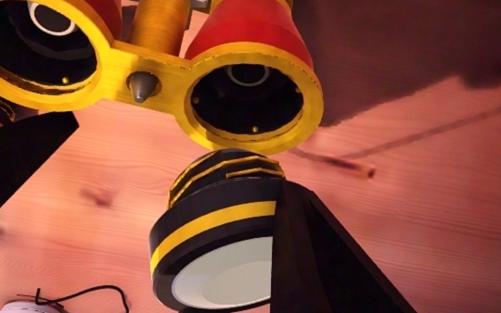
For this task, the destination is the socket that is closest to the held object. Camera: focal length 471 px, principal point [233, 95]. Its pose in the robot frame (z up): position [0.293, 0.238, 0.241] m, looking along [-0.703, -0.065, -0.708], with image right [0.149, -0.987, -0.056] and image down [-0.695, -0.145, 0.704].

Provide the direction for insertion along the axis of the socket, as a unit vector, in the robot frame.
[0.00, 0.00, -1.00]

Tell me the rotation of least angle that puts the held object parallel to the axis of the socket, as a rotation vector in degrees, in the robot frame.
[-15, -2, 0]

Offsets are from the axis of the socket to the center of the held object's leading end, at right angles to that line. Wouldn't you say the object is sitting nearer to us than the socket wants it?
No

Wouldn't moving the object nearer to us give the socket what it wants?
Yes

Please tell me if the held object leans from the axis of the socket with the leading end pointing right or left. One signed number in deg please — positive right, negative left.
-15

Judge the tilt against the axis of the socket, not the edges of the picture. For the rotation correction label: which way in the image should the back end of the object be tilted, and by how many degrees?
Left, 15°

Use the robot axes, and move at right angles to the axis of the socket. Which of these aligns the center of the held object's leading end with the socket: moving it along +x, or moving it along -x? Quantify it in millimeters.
+x, 7.0 mm
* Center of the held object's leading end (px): [223, 174]
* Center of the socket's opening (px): [246, 110]
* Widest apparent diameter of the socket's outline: 124 px
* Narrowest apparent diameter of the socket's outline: 85 px
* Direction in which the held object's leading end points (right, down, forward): [-0.21, -0.69, 0.69]
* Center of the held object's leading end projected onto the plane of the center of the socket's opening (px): [227, 121]
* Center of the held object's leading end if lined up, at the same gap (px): [243, 164]
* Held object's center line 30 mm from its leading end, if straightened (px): [215, 260]
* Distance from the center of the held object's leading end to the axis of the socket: 9.1 mm
